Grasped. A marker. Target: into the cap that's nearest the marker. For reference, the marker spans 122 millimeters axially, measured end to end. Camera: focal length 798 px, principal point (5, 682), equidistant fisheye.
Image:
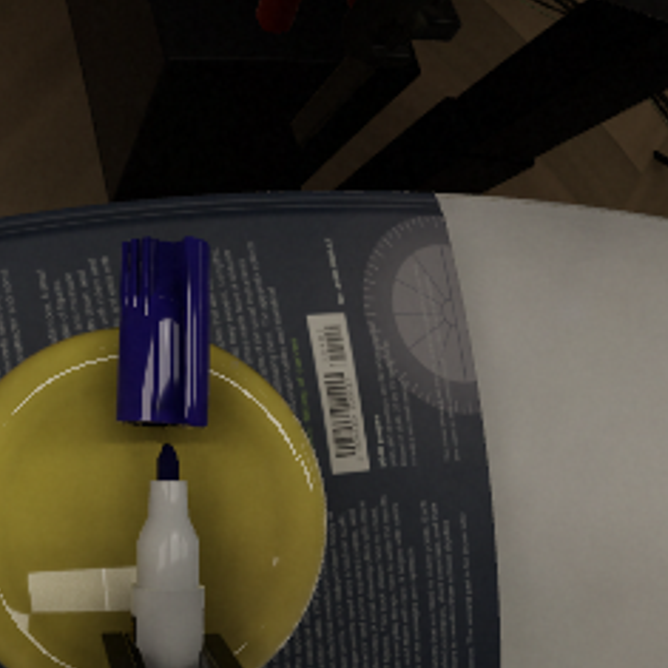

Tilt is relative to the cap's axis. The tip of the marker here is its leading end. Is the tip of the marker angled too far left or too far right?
Too far left
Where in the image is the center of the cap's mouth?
(154, 424)
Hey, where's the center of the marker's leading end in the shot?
(167, 443)
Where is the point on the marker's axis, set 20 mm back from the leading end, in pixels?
(168, 543)
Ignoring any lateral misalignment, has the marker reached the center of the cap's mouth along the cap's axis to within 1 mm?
No
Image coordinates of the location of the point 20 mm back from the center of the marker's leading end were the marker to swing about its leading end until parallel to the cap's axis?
(162, 543)
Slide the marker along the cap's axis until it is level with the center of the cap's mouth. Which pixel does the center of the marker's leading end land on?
(168, 424)
